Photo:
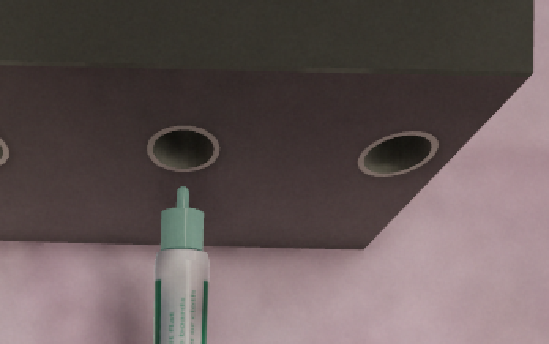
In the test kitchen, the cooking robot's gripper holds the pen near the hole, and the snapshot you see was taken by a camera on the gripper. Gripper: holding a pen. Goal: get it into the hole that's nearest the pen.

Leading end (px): (183, 186)
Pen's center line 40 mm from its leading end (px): (179, 327)
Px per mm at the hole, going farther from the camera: 2.3
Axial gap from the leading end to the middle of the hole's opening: 6.9 mm

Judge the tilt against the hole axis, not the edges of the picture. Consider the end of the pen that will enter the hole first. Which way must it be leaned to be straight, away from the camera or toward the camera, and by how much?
Away from the camera, 13°

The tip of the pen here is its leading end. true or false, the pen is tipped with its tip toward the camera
true

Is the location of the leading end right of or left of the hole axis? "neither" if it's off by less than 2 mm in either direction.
neither

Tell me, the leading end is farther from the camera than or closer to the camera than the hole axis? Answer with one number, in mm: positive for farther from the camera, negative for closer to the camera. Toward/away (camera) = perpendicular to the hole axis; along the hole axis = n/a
5.7

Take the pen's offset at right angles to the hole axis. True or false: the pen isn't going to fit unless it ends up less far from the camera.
True
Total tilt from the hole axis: 13°
